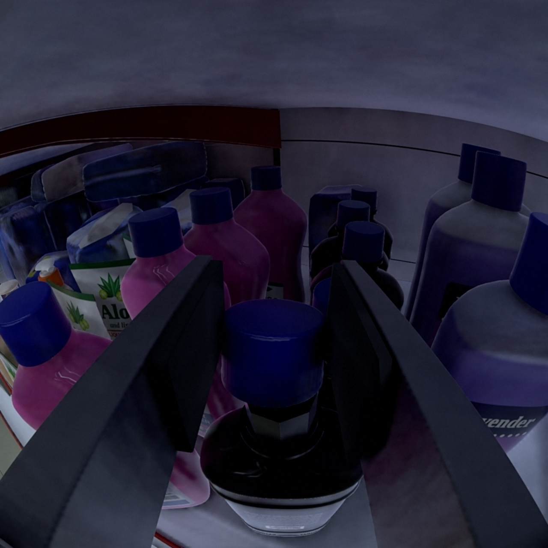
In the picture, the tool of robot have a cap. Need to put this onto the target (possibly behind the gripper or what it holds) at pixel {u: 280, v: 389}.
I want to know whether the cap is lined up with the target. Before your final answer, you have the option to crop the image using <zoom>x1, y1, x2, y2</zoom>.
<zoom>180, 290, 350, 460</zoom>
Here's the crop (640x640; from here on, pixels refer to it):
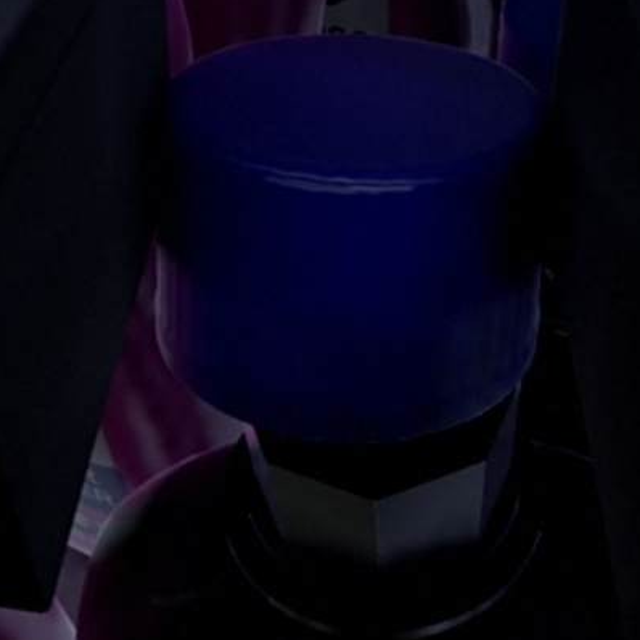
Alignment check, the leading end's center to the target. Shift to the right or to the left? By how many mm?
2 mm right
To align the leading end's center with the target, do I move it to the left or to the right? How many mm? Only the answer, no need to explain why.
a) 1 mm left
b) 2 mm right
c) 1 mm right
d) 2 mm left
b
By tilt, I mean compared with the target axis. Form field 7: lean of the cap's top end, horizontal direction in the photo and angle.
Right, 5°
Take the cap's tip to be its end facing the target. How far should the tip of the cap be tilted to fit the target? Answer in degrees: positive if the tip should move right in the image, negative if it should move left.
+5°
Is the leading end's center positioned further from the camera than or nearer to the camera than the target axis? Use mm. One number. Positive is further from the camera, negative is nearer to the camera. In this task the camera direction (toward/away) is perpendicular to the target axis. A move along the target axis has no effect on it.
0
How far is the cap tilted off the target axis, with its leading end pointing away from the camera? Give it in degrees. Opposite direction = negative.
-16
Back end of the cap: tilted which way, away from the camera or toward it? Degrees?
Away from the camera, 16°
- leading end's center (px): (346, 323)
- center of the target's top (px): (377, 376)
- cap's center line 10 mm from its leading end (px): (351, 208)
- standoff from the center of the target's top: 7 mm
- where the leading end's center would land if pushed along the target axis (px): (351, 381)
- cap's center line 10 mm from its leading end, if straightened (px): (339, 232)
